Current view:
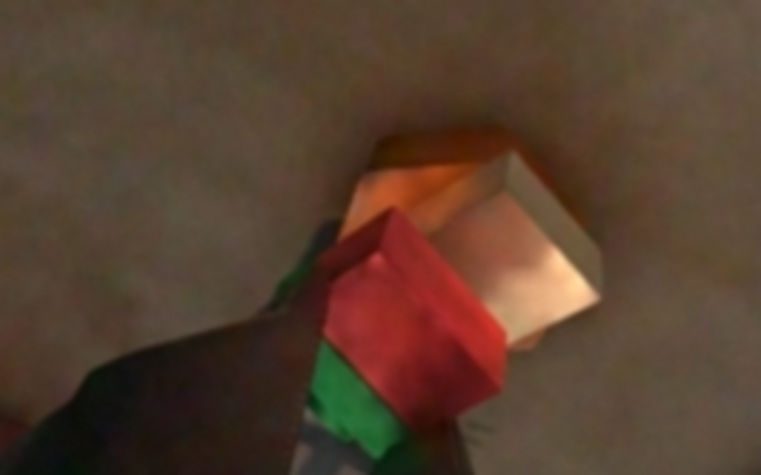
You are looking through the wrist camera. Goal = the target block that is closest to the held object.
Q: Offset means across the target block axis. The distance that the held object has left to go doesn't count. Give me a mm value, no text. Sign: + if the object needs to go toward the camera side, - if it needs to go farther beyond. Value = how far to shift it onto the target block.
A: -8
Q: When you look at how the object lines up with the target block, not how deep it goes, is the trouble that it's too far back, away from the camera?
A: No
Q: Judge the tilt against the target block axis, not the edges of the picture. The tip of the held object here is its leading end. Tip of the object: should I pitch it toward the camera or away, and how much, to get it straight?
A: Toward, 6°
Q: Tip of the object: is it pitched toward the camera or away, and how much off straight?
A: Away, 6°
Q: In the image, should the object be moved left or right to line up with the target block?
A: Right
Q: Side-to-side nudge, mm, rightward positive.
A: 7 mm
